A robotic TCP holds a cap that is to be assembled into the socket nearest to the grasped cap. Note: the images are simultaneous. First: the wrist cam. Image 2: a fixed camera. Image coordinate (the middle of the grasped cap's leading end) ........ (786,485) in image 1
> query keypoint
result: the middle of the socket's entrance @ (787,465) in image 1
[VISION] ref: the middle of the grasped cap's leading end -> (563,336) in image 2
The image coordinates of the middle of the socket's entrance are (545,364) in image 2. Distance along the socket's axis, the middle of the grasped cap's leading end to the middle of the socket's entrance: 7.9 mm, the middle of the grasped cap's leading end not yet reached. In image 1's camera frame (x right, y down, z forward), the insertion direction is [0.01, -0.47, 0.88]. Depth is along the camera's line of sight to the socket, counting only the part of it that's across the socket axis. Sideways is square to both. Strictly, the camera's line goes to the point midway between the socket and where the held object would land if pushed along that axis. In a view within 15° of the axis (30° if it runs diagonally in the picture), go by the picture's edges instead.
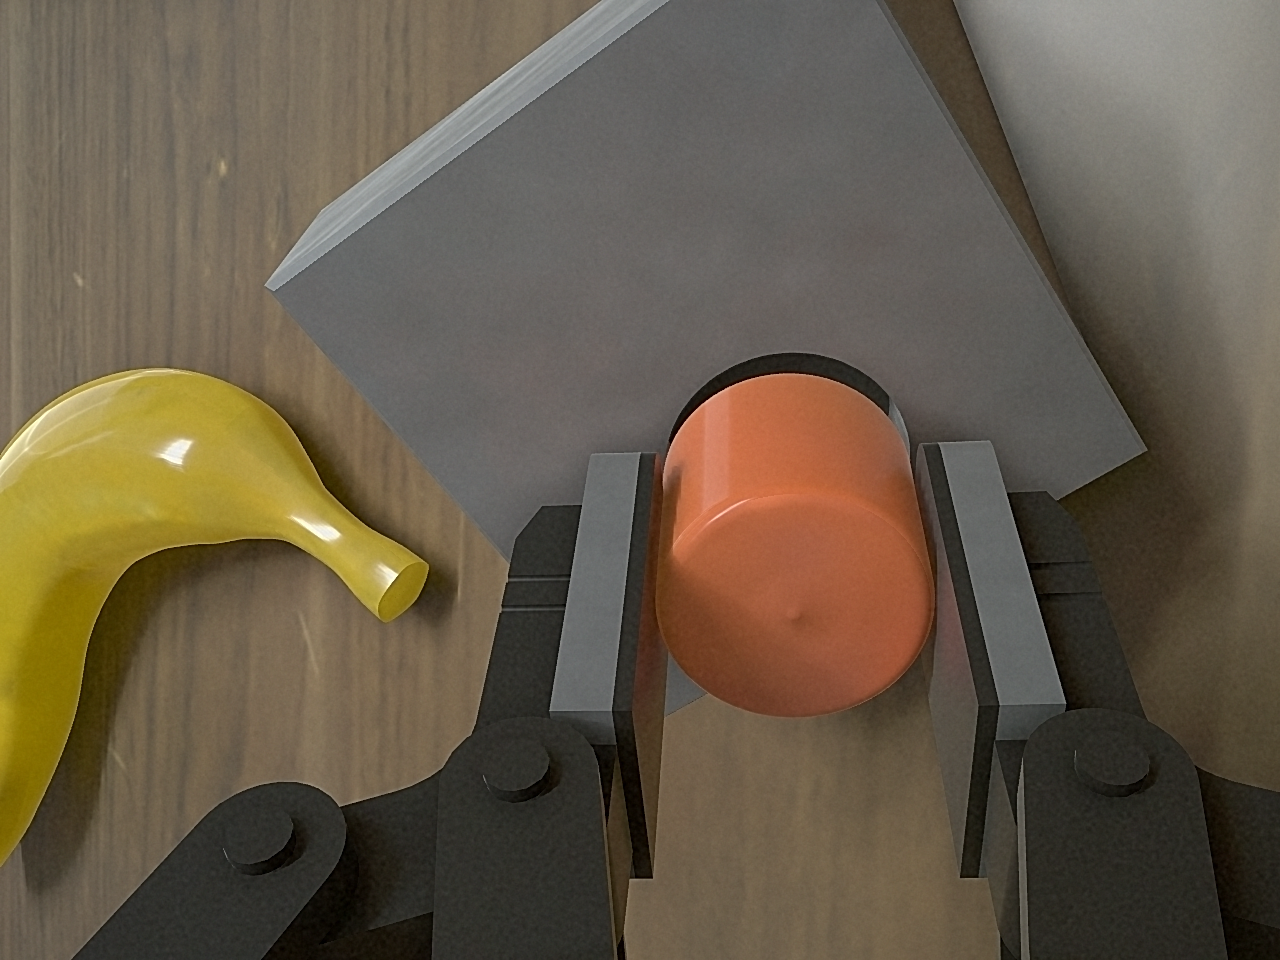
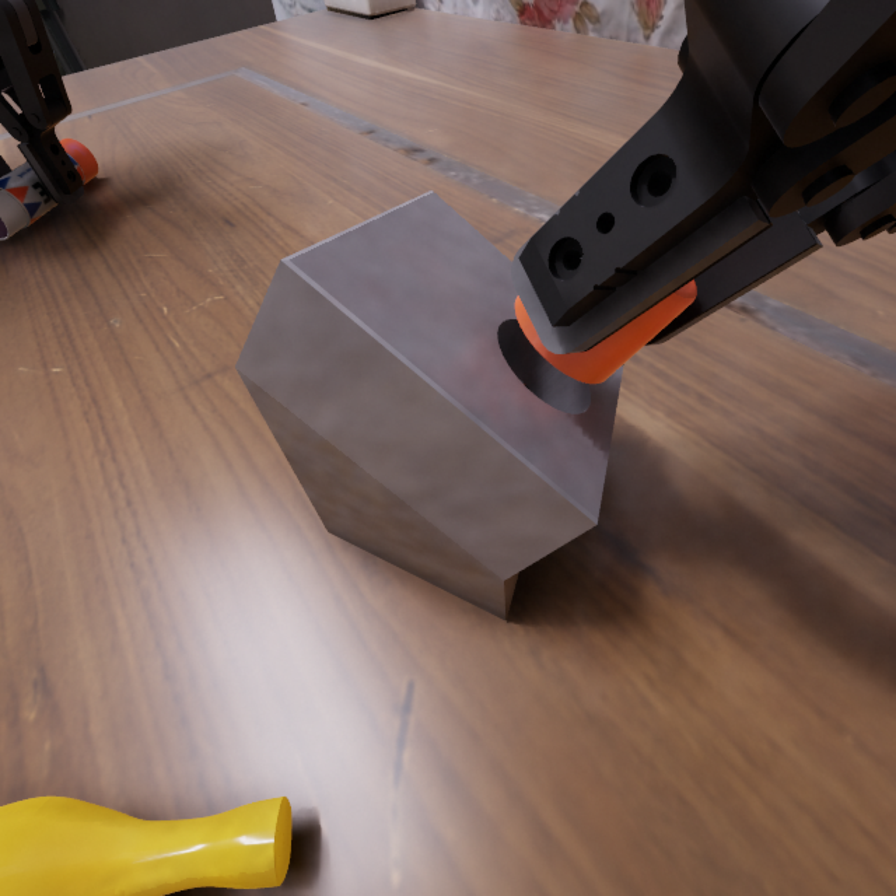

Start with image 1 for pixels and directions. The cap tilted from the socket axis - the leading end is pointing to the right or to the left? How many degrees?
3° right
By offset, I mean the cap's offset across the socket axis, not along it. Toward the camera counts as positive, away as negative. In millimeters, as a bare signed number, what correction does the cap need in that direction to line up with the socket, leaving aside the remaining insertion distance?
-1.8
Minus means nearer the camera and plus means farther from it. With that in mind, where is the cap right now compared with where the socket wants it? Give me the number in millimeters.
-1.8 mm
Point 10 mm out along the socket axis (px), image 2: (576,335)
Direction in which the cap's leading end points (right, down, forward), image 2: [-0.51, 0.53, 0.68]
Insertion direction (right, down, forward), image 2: [-0.55, 0.54, 0.64]
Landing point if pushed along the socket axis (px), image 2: (540,359)
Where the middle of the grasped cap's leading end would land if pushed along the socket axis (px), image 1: (780,453)
